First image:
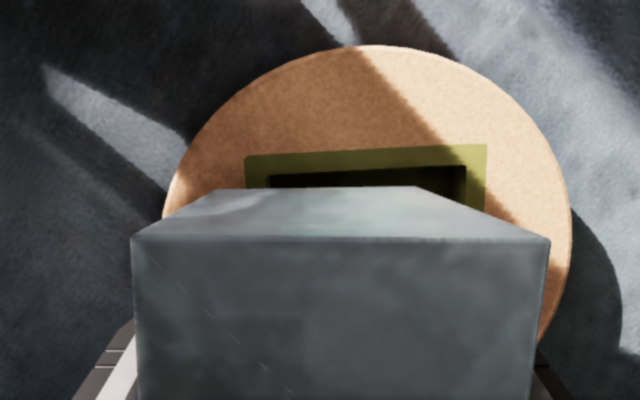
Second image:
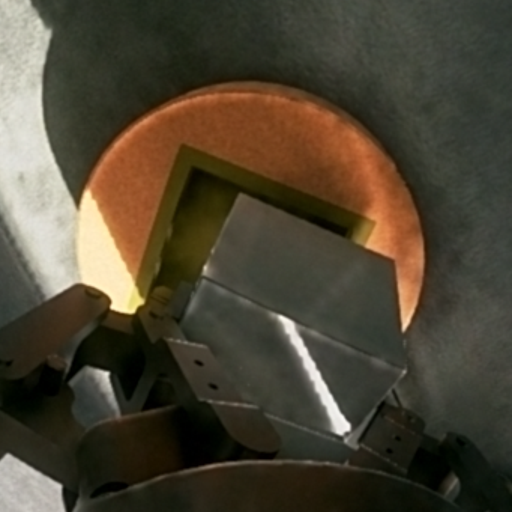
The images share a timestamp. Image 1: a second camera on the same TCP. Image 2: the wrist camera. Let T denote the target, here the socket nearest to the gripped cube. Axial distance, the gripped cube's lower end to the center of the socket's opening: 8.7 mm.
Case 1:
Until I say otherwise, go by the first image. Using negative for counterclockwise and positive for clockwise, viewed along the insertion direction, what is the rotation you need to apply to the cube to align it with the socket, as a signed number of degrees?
-2°
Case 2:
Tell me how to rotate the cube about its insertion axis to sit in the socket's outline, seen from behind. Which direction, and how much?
Counterclockwise, 2 degrees
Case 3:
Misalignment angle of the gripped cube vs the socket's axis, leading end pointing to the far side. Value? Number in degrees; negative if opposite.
1
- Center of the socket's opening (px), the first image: (368, 265)
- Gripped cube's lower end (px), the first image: (317, 282)
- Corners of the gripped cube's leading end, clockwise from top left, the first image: (214, 188), (416, 185), (409, 367), (226, 371)
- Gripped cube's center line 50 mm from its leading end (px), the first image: (319, 375)
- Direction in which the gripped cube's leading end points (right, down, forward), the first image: [-0.02, -0.18, 0.98]
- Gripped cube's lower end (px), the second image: (284, 294)
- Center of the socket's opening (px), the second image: (242, 271)
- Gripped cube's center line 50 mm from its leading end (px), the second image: (272, 367)
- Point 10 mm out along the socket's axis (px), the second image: (238, 282)
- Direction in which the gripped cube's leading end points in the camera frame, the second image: [0.10, -0.28, 0.95]
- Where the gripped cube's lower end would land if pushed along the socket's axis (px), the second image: (285, 284)
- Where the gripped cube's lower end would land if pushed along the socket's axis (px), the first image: (316, 272)
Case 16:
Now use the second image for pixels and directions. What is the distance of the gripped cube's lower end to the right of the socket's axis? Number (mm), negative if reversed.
20
